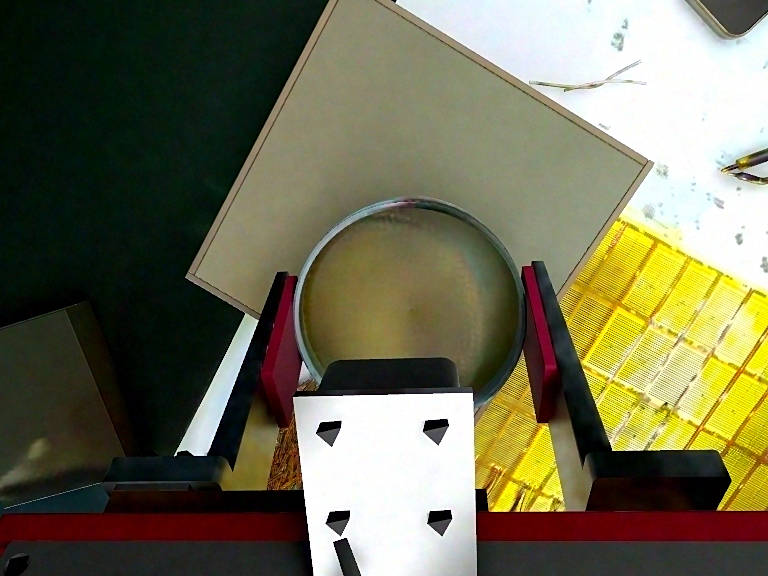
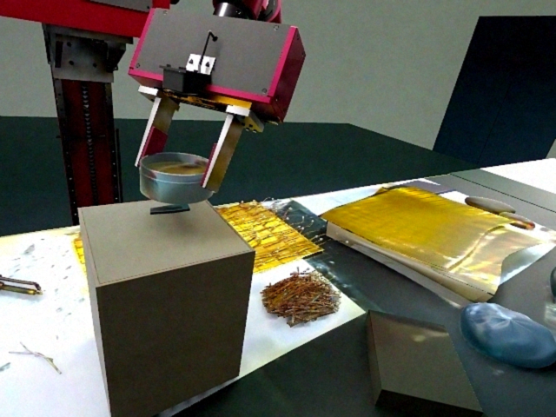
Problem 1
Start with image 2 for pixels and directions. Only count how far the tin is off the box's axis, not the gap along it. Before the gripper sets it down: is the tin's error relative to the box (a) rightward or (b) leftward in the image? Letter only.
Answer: a
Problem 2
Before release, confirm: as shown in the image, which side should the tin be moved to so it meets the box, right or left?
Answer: Left
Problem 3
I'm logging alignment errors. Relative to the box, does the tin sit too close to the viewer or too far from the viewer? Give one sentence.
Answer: It sits too far from the viewer.
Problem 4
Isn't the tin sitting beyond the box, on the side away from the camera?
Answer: Yes
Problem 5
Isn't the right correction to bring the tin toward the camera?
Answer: Yes
